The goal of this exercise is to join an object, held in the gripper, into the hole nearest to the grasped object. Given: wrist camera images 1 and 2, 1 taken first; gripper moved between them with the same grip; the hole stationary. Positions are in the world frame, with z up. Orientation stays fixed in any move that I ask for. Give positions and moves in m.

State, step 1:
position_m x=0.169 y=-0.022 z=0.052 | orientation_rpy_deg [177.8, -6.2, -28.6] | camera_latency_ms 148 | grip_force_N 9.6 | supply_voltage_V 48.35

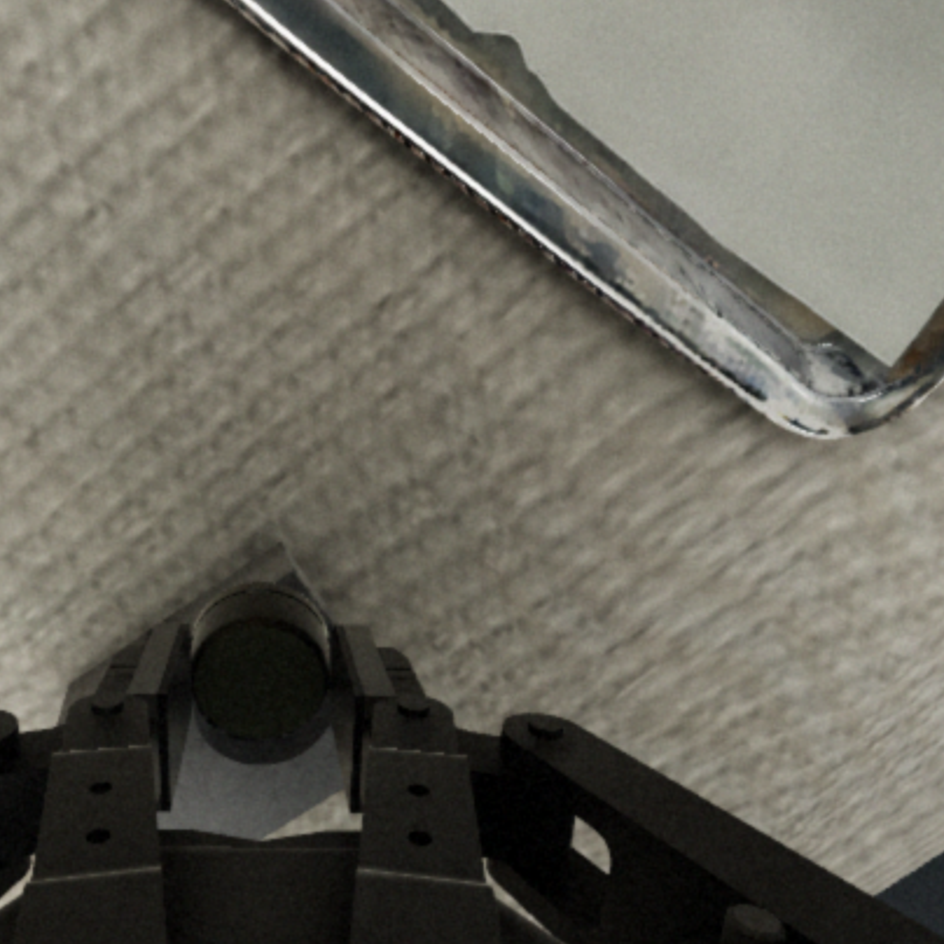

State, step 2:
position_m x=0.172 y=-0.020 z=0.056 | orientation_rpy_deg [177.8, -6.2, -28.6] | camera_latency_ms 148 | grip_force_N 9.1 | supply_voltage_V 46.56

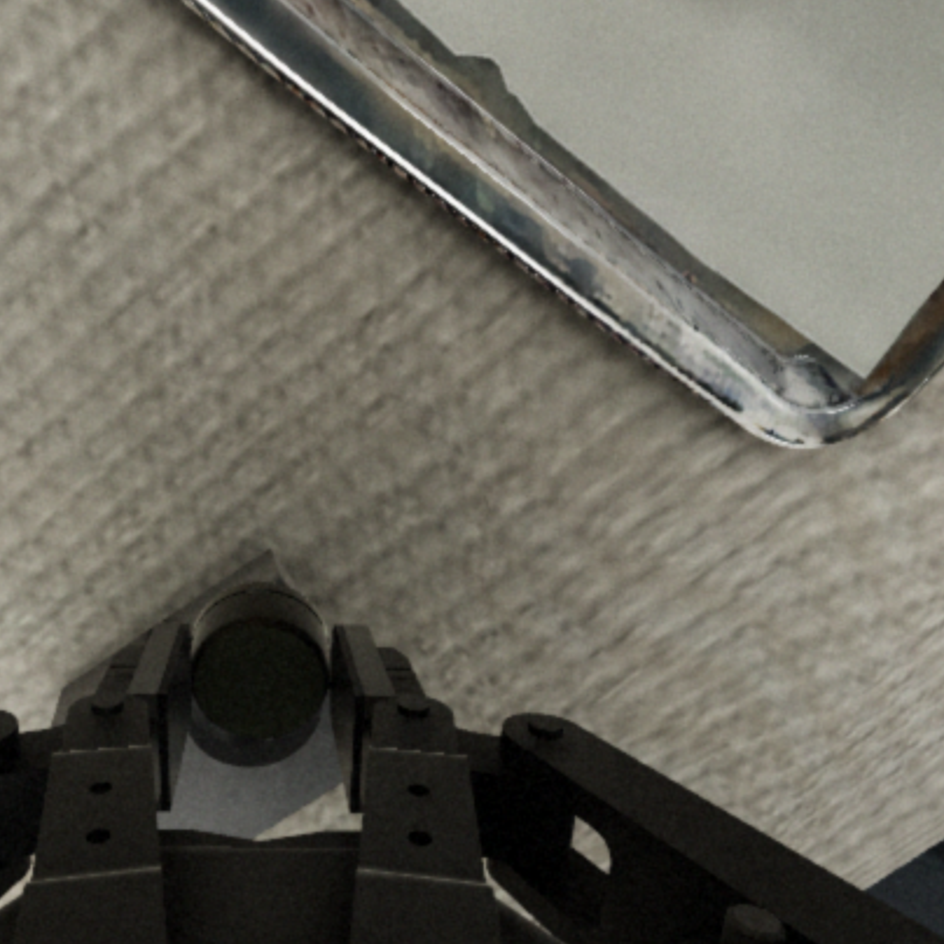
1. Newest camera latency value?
148 ms

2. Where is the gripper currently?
x=0.172 y=-0.020 z=0.056

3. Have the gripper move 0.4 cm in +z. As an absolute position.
x=0.172 y=-0.020 z=0.060

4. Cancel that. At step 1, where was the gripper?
x=0.169 y=-0.022 z=0.052
